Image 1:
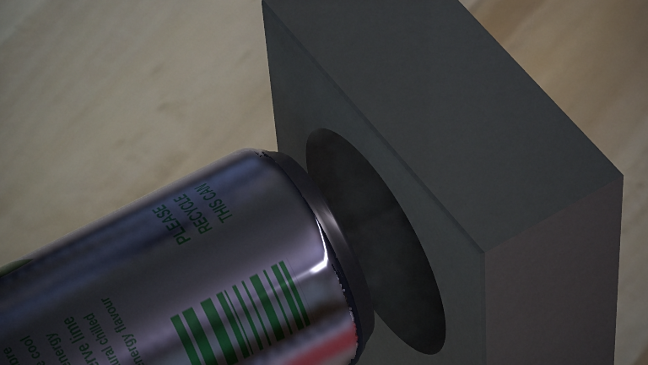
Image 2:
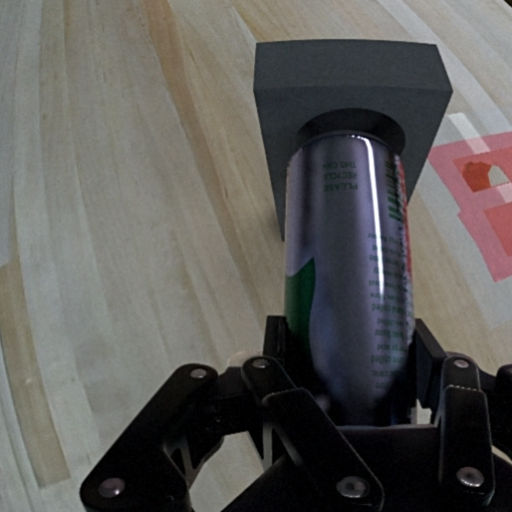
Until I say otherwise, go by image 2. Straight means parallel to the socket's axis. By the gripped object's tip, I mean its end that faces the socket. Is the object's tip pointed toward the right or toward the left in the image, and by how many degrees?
Toward the right, 3°
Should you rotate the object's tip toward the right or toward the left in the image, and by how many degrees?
Toward the left, 3°
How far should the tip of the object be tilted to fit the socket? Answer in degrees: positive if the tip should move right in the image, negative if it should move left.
-3°
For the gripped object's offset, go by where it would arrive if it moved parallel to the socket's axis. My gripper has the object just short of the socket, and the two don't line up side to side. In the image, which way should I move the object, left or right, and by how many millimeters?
Right, 3.1 mm
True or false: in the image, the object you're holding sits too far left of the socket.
True
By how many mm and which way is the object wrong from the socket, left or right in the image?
3.1 mm left
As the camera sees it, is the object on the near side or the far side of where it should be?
the near side
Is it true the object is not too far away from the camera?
Yes
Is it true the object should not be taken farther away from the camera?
No
